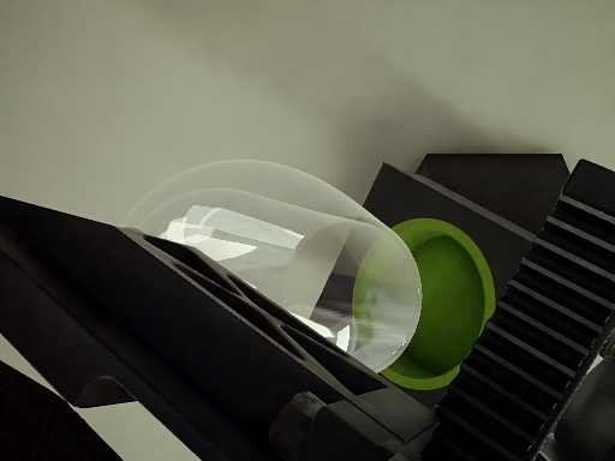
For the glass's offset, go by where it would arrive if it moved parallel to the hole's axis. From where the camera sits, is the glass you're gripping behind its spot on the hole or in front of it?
In front
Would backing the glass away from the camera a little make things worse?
No
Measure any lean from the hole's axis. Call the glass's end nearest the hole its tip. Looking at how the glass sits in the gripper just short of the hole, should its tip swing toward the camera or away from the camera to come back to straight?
Its tip should swing 13° toward the camera.
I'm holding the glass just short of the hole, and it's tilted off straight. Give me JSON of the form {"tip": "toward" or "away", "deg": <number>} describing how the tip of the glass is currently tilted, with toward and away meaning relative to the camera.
{"tip": "away", "deg": 13}
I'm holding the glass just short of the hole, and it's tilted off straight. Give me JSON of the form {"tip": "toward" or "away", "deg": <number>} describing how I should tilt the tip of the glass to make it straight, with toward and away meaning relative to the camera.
{"tip": "toward", "deg": 13}
